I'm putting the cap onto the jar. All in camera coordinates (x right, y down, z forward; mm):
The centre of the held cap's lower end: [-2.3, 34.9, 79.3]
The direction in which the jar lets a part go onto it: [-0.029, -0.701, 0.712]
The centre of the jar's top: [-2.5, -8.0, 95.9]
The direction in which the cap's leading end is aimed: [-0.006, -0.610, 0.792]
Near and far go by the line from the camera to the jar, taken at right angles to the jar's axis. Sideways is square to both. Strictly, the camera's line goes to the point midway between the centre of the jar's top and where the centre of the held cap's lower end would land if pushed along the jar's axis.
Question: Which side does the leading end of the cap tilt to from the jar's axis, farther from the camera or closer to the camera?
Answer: Farther
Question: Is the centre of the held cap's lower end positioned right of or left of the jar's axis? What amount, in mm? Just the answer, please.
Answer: Left, 1 mm
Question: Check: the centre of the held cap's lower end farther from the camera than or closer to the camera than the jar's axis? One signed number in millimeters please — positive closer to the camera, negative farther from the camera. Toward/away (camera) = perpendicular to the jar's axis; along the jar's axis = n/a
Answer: -19
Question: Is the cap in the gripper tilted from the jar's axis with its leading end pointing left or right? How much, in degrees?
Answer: Right, 1°
